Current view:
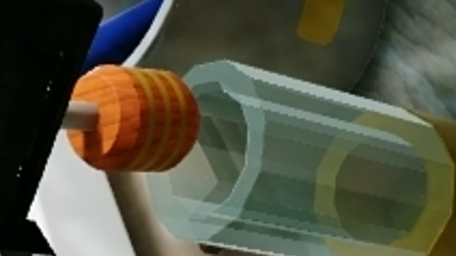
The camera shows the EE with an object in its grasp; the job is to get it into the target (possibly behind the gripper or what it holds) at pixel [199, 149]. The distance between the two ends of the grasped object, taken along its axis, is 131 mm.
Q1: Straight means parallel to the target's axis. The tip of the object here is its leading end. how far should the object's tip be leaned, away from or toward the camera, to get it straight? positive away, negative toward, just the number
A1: -10°
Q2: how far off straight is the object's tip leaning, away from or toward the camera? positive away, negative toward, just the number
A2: +10°
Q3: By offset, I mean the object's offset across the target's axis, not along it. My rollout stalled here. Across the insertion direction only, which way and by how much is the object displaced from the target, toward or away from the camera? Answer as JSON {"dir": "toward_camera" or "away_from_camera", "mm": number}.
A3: {"dir": "away_from_camera", "mm": 6}
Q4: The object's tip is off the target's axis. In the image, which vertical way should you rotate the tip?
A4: Down
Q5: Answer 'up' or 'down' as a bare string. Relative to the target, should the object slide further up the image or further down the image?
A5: down
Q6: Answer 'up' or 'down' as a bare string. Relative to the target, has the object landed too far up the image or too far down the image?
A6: up
